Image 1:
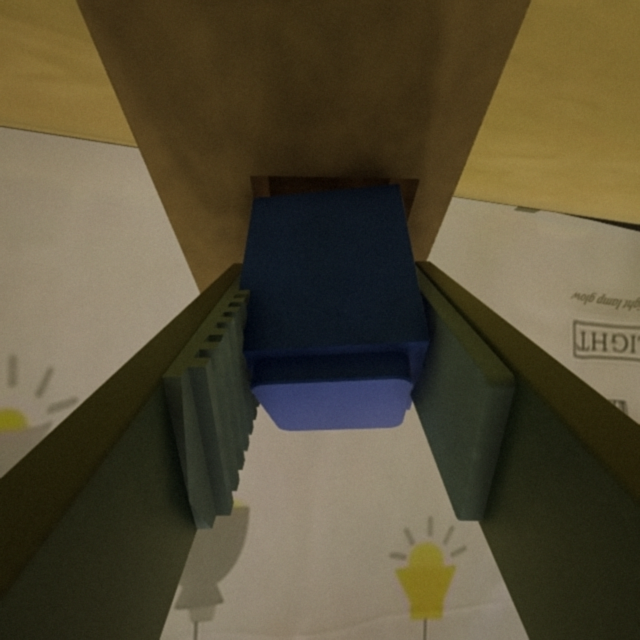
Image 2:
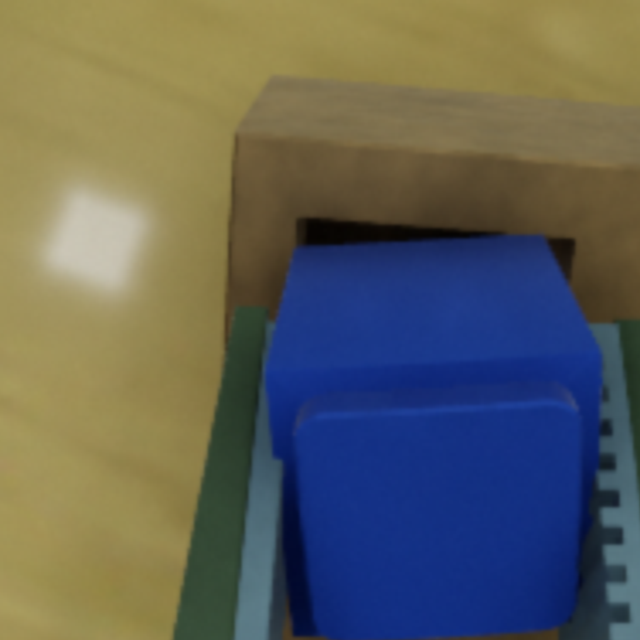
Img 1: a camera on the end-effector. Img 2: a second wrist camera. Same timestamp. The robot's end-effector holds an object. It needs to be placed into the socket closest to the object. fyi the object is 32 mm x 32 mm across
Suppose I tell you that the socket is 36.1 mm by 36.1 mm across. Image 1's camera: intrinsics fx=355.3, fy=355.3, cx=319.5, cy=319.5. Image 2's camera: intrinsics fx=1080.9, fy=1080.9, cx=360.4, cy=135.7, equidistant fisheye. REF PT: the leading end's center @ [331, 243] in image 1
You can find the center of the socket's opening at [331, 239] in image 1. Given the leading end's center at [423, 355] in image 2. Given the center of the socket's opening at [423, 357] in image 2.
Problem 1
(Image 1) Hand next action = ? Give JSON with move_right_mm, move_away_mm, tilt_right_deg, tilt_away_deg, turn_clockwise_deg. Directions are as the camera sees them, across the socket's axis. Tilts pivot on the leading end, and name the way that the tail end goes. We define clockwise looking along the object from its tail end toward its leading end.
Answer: {"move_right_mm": -0.1, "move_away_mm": -0.6, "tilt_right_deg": 0, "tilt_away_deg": 0, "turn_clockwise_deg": 8}
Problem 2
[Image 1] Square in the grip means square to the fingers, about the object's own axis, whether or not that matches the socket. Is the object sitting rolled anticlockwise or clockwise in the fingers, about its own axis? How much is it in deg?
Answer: 6° anticlockwise
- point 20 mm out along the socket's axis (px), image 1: [332, 304]
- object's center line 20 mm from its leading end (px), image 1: [332, 308]
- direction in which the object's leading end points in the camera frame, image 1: [0.00, -0.84, 0.55]
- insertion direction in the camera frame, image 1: [0.00, -0.84, 0.55]
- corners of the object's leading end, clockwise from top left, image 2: [293, 246], [543, 232], [543, 453], [311, 466]
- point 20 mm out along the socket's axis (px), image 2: [430, 425]
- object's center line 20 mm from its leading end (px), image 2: [430, 423]
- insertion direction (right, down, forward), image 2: [0.02, -0.20, 0.98]
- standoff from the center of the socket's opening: 1 mm
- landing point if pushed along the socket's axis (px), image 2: [423, 353]
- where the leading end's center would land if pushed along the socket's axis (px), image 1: [331, 241]
